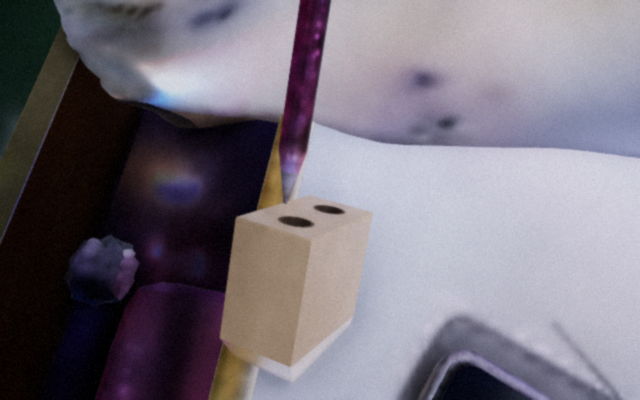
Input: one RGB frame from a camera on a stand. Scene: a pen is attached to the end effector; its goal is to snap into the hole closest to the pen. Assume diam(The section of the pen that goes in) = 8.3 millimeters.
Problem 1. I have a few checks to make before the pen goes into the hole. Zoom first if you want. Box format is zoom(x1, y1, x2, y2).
zoom(230, 140, 350, 260)
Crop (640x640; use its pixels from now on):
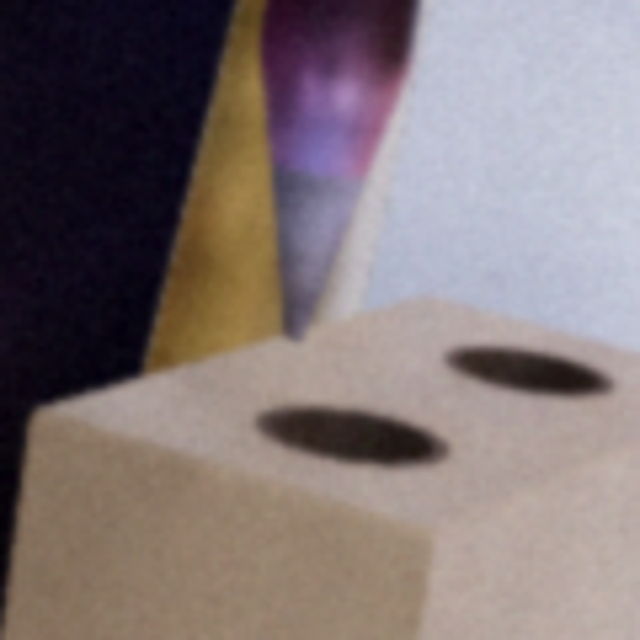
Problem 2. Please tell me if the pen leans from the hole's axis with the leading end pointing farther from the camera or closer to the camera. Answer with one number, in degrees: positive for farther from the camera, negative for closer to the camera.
-6
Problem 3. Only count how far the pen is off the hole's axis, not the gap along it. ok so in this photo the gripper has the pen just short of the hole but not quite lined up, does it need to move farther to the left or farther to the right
farther to the right
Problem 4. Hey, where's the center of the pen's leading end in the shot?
[293, 339]
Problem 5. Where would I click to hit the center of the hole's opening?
[352, 435]
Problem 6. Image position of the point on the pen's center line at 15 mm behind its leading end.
[336, 55]
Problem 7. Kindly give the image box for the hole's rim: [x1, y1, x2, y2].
[271, 411, 433, 461]
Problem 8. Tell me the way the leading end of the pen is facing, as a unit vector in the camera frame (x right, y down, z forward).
[-0.15, 0.98, 0.13]
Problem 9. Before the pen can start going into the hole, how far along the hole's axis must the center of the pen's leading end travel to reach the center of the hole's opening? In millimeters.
5 mm
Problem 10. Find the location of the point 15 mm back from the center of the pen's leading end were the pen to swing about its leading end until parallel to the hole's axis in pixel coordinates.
[336, 59]
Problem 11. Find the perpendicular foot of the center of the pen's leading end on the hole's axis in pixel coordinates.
[366, 347]
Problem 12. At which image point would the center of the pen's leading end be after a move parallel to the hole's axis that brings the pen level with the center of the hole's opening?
[280, 428]
